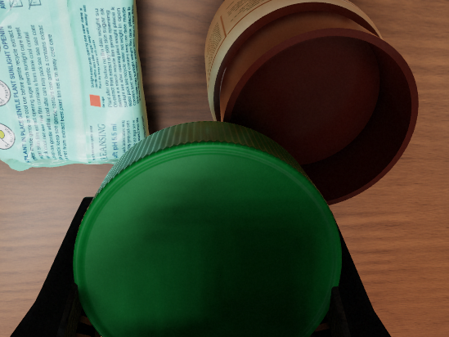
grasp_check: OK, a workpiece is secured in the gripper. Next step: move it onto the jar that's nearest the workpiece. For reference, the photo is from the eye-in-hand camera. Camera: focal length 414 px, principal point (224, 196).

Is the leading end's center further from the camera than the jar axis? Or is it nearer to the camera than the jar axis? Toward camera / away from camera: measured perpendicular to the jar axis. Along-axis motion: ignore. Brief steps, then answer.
Leading end at (207, 232), jar at (319, 130)
Gap along the axis ≈ 15.0 mm
Pushed straight on, it lands at (206, 203)
Its miss has a component of 42.3 px further from the camera
Scale that way ≈ 2.67 px/mm
Offset = 42.3 / 2.67 = 15.8 mm
=> Further

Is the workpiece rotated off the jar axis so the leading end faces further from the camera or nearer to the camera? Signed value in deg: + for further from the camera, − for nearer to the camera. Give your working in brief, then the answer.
If it were straight, the workpiece would be seen about 41° from end-on
It's seen about 25° from end-on
Its tail end leans 41 - 25 = 16° nearer to the camera, so its leading end points further from the camera
=> 16

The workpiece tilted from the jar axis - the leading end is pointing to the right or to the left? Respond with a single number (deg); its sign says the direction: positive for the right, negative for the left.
-4

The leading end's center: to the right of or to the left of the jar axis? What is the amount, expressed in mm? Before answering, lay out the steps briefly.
Leading end at (207, 232), jar at (319, 130)
Gap along the axis ≈ 15.0 mm
Pushed straight on, it lands at (206, 203)
Its miss has a component of 127.5 px to the left
Scale that way ≈ 3.19 px/mm
Offset = 127.5 / 3.19 = 40.0 mm
=> Left, 40.0 mm
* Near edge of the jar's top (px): (306, 31)
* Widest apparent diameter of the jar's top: 205 px
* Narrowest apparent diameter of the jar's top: 169 px
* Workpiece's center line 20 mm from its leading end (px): (209, 265)
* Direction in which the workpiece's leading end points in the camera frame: [-0.07, -0.34, 0.94]
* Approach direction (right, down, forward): [-0.06, -0.58, 0.81]
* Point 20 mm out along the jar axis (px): (339, 165)
